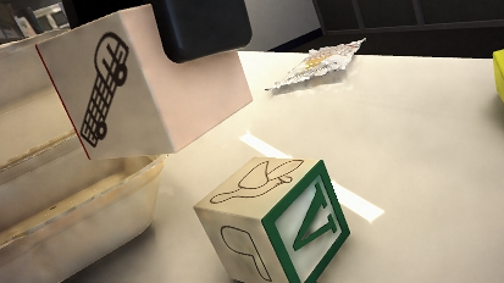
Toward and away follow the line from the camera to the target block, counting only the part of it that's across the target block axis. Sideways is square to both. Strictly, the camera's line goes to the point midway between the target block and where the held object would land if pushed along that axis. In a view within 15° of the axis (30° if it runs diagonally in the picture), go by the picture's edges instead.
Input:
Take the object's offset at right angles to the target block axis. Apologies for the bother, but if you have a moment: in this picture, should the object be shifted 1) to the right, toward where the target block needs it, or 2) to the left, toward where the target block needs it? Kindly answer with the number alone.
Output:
1
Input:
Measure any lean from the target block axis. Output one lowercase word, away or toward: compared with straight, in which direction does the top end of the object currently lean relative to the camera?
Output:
away
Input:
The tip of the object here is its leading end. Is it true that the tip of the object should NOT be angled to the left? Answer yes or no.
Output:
yes
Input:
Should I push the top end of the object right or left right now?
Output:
Left
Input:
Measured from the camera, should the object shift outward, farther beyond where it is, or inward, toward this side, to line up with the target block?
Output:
Outward
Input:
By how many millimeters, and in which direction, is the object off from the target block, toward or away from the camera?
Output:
12.0 mm toward the camera
